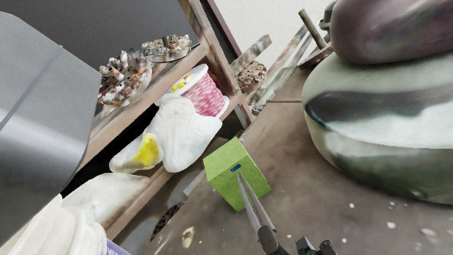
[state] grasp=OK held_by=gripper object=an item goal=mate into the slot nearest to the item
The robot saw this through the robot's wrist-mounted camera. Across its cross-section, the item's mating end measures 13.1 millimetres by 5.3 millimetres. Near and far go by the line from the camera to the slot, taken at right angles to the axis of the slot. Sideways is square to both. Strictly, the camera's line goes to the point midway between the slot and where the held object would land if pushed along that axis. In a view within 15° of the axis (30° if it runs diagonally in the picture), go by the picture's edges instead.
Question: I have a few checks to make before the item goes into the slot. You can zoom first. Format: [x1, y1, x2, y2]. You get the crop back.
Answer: [170, 120, 270, 220]
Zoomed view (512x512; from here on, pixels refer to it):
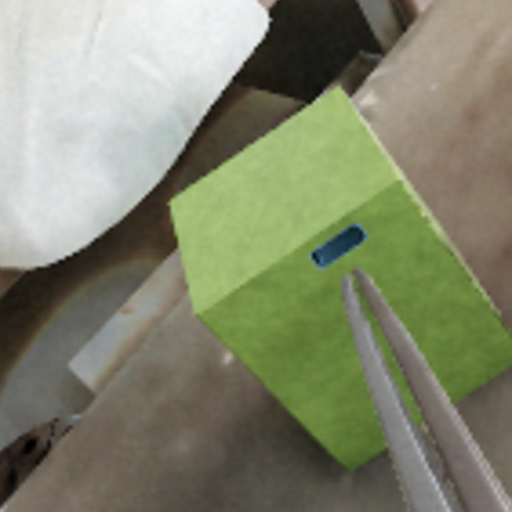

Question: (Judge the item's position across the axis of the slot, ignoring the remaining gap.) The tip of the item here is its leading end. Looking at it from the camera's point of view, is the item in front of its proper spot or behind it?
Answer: behind

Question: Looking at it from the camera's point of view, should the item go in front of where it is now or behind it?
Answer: front

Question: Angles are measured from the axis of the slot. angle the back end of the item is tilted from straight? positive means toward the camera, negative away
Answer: -4°

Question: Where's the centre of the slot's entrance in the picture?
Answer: (338, 246)

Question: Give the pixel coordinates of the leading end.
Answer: (350, 274)

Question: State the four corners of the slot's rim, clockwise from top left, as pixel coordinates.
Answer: (309, 254), (355, 222), (367, 238), (321, 269)

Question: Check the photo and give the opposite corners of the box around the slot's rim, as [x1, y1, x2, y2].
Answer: [309, 222, 367, 269]

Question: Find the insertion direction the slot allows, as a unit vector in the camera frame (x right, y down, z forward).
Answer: [-0.23, -0.40, 0.89]

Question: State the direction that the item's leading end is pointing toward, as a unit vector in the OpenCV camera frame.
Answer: [-0.26, -0.46, 0.85]

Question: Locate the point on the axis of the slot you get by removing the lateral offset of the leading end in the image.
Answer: (349, 268)
